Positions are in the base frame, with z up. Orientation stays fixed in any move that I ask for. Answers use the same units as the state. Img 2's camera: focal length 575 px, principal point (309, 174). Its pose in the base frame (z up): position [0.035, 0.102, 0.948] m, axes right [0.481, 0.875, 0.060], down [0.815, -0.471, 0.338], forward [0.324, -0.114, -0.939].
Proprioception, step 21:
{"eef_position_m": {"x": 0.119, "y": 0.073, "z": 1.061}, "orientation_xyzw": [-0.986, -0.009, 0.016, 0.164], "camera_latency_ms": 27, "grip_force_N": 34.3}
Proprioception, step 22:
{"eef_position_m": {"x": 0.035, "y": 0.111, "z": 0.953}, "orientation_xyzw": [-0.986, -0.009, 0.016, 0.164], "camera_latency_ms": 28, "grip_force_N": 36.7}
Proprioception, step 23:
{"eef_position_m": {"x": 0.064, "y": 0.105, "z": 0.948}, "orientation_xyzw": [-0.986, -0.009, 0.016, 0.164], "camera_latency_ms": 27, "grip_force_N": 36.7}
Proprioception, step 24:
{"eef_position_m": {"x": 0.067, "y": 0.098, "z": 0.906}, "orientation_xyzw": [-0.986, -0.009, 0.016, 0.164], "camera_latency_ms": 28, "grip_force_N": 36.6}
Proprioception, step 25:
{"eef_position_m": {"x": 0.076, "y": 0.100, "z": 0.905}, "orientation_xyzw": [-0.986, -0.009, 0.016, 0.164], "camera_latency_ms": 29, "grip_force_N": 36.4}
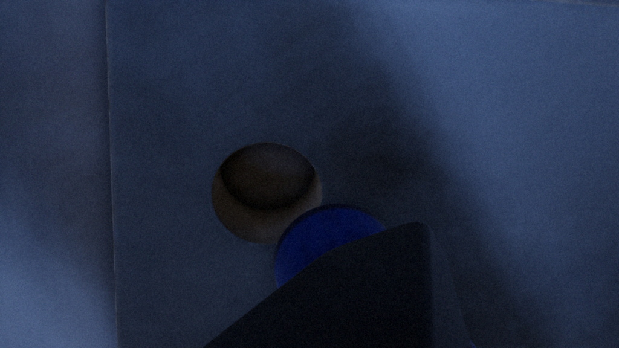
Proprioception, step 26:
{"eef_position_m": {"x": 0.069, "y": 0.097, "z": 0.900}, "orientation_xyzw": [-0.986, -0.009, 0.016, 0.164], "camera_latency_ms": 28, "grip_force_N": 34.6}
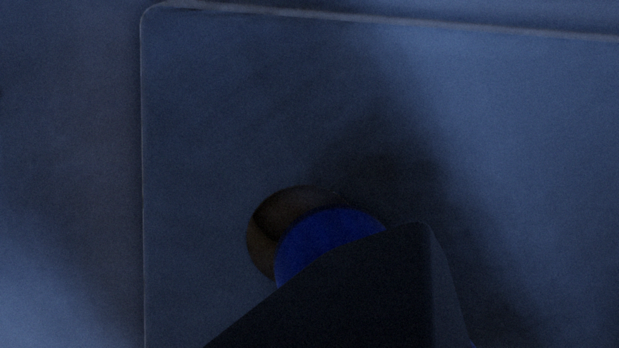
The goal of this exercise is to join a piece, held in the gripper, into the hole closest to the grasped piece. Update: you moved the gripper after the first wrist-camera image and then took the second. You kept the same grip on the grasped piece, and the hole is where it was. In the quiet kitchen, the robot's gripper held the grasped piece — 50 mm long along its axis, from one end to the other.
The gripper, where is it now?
{"x": 0.069, "y": 0.097, "z": 0.900}
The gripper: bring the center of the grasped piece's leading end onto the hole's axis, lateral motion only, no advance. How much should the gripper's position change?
{"x": -0.001, "y": -0.004, "z": 0.000}
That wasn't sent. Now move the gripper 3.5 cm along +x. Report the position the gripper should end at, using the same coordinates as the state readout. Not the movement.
{"x": 0.104, "y": 0.097, "z": 0.900}
